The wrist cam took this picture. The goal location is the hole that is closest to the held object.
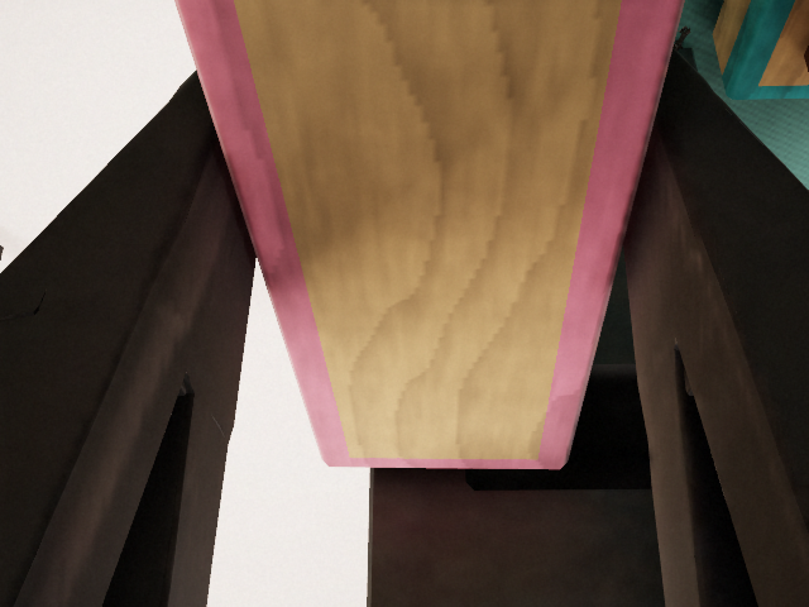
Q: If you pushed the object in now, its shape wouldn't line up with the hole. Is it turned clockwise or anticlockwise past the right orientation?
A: It's turned clockwise past it.
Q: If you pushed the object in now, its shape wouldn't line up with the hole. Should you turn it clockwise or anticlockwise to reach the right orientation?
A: Turn it anticlockwise.
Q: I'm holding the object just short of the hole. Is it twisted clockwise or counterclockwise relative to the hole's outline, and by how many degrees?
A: Clockwise, 1.5 degrees.
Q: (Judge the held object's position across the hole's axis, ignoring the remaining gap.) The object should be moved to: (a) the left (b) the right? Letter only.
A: b
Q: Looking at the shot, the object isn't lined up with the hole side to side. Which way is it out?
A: Left
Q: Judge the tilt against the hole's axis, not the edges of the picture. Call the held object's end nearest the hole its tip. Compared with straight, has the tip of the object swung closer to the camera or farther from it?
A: closer
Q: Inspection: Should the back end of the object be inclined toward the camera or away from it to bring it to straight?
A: The back end should be inclined 2.7° toward the camera.
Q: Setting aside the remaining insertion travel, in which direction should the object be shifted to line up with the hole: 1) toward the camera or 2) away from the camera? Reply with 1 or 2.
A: 2
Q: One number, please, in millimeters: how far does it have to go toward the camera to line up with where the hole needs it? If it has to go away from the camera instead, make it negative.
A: -4.9 mm
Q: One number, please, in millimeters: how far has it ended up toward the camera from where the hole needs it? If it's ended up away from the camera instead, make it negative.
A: +4.9 mm
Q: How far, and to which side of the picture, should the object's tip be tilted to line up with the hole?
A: 1.6° to the left
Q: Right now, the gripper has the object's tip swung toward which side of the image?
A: Right
